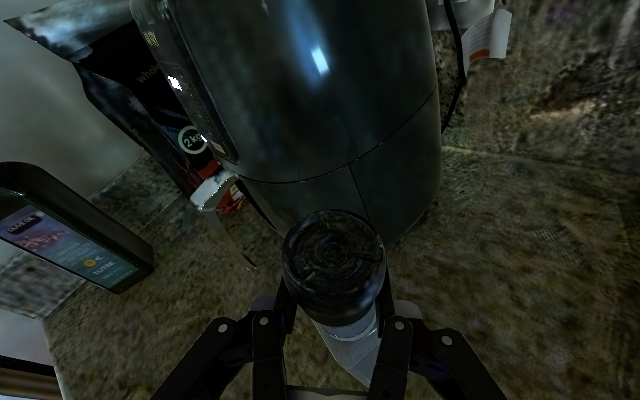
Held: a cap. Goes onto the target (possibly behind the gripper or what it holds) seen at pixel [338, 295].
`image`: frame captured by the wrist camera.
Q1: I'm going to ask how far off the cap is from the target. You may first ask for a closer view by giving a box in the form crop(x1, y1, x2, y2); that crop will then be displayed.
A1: crop(260, 230, 430, 400)
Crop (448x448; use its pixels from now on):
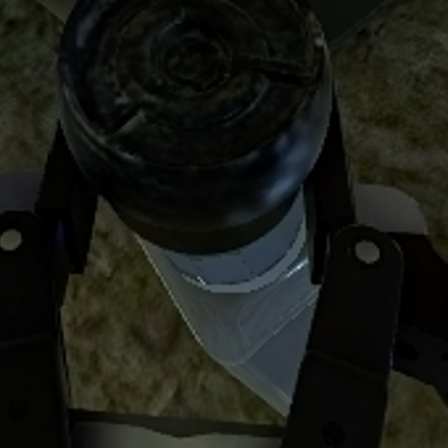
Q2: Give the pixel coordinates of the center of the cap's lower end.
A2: (200,149)
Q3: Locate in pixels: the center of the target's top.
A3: (207,173)
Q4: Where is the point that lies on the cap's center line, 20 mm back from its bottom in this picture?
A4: (196,104)
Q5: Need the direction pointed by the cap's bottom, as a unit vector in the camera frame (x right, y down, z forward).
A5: [0.08, 0.69, 0.72]
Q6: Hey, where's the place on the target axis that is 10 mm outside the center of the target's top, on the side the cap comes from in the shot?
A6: (197,157)
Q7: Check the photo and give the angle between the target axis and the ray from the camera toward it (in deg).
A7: 26
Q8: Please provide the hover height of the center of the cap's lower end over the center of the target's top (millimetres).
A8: 21.2
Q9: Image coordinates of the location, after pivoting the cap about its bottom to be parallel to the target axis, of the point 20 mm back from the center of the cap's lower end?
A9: (174,108)
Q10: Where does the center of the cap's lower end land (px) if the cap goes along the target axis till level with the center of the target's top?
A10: (222,184)
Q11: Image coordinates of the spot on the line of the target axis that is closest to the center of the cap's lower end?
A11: (184,137)
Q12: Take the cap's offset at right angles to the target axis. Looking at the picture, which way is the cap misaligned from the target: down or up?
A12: Down
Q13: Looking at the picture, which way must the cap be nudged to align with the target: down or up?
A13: Up
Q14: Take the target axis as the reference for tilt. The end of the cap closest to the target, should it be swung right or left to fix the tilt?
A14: It should be swung right.
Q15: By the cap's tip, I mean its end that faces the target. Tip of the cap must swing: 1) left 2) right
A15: 2
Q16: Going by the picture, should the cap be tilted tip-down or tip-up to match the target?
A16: tip-up
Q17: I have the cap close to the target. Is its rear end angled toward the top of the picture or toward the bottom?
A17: Top
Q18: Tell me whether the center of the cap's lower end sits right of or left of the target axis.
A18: Right
